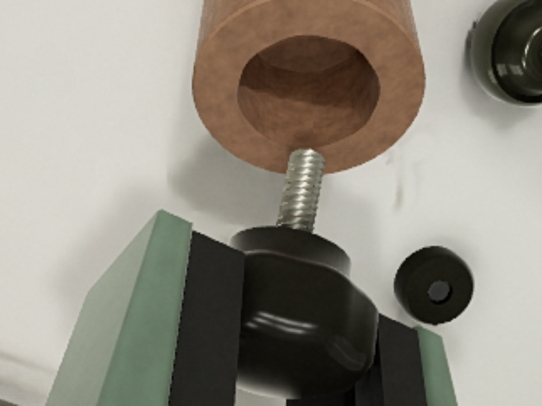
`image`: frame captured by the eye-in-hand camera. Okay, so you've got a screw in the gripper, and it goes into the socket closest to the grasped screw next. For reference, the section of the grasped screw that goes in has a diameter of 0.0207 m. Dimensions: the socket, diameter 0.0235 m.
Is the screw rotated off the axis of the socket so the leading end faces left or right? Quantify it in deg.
10.0° right

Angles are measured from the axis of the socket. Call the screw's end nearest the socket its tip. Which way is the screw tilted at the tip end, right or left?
Right

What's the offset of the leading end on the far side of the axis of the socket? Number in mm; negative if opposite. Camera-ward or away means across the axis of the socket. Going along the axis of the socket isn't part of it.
2.7

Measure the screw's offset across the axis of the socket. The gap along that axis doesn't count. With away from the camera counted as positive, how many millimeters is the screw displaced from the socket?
2.7 mm

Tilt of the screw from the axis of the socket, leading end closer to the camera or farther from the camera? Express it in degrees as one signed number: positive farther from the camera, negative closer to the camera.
-11.3

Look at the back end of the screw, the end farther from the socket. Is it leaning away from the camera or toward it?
Away

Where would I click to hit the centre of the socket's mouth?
[308, 95]

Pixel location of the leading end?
[307, 159]

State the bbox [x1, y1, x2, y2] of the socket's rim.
[237, 35, 380, 147]

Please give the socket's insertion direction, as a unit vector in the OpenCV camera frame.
[0.01, -0.72, 0.70]

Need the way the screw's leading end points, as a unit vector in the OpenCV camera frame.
[0.17, -0.83, 0.53]

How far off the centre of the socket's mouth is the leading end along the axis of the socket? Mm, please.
12.6 mm

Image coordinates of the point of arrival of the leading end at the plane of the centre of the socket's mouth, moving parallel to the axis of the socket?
[305, 107]

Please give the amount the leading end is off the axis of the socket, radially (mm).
2.7
